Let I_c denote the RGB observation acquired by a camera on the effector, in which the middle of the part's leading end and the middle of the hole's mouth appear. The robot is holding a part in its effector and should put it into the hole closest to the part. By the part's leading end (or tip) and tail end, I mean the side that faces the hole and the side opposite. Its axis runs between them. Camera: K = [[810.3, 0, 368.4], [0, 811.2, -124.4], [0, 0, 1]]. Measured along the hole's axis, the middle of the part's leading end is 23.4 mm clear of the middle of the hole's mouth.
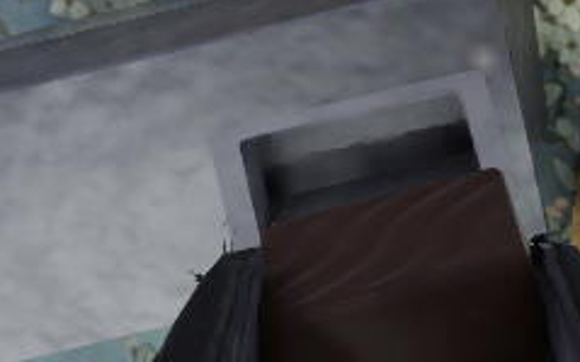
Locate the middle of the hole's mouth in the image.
[361, 167]
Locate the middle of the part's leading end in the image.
[395, 239]
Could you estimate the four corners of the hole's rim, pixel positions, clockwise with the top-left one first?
[232, 141], [464, 86], [488, 192], [263, 246]
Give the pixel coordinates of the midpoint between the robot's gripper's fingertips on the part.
[400, 282]
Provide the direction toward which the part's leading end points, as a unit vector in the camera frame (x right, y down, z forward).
[0.02, -0.14, 0.99]
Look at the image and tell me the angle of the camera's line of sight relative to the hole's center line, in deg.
31
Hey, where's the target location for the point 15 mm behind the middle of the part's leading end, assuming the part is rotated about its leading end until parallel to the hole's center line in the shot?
[405, 322]
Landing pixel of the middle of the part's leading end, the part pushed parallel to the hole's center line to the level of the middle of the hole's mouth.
[384, 148]
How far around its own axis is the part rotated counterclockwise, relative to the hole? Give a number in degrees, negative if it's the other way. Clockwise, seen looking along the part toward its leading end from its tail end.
+3
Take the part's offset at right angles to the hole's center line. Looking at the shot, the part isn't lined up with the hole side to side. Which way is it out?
Right
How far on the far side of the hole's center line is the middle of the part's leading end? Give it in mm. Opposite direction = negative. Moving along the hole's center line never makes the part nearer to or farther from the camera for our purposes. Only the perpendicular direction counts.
-3.0
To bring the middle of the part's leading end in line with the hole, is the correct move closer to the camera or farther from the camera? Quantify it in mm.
3.0 mm farther
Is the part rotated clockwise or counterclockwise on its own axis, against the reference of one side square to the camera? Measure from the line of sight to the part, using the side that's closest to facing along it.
counterclockwise
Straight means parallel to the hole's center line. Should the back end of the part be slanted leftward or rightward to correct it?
It should be slanted rightward.
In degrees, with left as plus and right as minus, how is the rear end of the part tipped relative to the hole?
+3°
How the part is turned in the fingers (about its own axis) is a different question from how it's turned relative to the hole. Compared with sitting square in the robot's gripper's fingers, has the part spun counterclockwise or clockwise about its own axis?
counterclockwise
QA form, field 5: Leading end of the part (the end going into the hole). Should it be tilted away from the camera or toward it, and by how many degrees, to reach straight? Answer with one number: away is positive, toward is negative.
-3°
